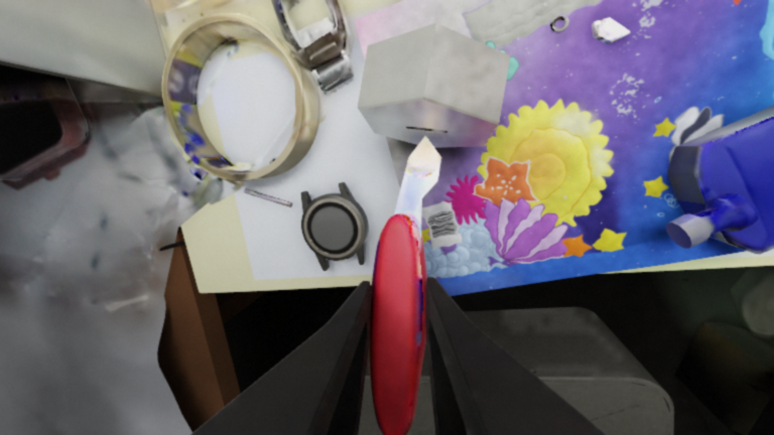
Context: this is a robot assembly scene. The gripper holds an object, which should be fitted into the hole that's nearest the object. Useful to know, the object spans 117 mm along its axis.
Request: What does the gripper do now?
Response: Tilt the object's tail end 4.3 deg to the left, pivoting on its leading end. Move the object 4 mm toward the viewer. Then guide it straight in.
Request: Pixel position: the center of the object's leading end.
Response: [425, 135]
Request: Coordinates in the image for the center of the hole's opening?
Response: [426, 129]
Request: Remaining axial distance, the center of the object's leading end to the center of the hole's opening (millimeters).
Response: 1 mm
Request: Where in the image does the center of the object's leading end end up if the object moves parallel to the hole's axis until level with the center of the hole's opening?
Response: [426, 132]
